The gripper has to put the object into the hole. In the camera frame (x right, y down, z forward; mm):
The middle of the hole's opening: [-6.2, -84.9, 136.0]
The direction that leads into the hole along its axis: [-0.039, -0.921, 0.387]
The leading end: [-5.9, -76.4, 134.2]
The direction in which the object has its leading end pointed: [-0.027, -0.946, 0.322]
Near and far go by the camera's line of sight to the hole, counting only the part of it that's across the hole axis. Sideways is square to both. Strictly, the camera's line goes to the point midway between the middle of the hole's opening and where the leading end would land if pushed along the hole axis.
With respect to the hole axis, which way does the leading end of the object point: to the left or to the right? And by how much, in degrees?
Right, 1°
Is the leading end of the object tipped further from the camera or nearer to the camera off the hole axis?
Nearer
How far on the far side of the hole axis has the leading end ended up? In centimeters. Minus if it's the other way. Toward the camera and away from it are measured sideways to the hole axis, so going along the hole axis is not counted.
0.2
